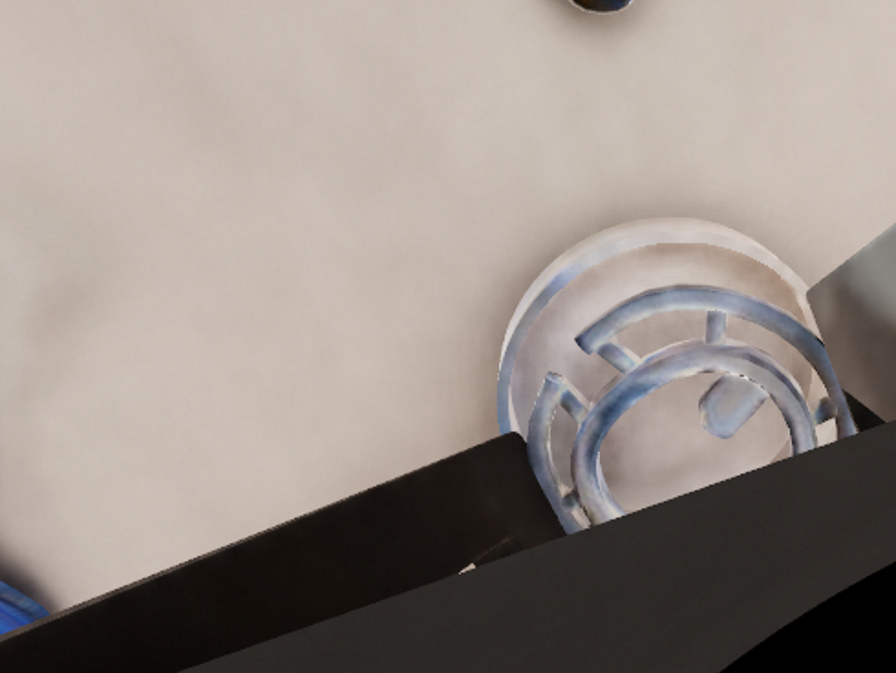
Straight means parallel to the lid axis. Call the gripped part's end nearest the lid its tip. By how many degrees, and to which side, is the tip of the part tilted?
9.8° to the right
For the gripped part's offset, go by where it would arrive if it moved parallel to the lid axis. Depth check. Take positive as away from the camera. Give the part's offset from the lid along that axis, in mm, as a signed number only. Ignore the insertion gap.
-2.7
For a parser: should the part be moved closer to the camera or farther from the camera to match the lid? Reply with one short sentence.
It should be moved farther from the camera.
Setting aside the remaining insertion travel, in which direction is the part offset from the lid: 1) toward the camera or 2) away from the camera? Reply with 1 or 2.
1
